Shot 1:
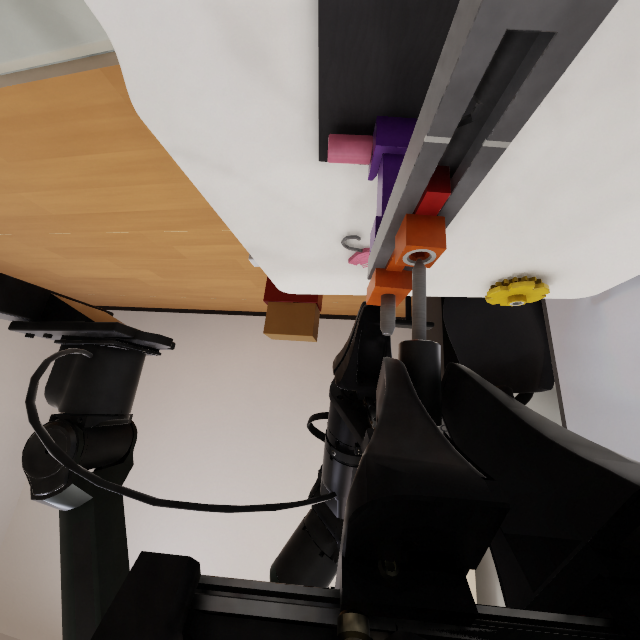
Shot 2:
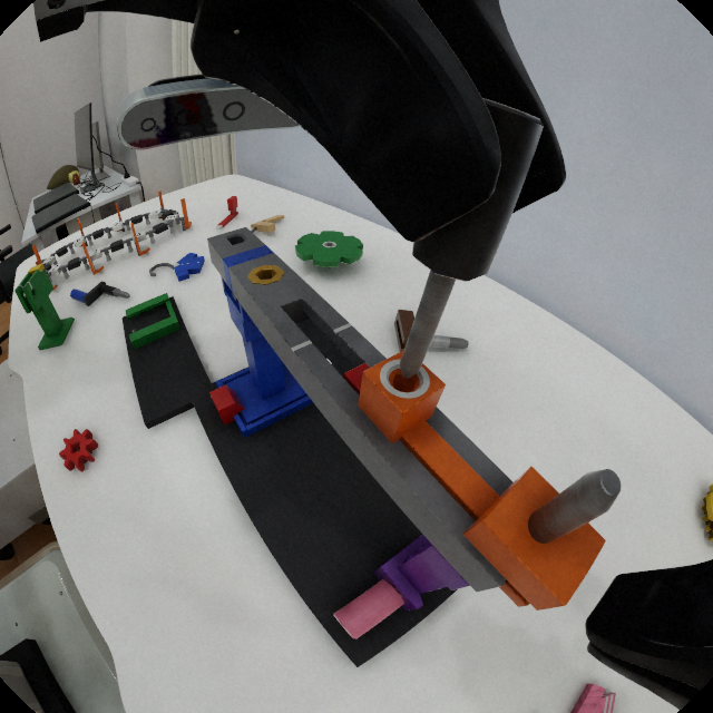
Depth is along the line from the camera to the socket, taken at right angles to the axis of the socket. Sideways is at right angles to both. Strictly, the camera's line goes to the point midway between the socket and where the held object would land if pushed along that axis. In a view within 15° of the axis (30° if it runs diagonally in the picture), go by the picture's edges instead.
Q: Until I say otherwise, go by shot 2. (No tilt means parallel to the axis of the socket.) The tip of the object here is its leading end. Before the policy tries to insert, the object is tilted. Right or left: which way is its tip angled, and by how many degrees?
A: Left, 3.4 degrees
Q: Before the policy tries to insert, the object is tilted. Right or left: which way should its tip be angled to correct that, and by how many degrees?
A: Right, 3.4 degrees
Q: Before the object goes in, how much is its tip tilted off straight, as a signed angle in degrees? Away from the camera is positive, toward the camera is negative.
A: +2.0°
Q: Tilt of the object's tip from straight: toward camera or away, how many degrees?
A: Away, 2.0°
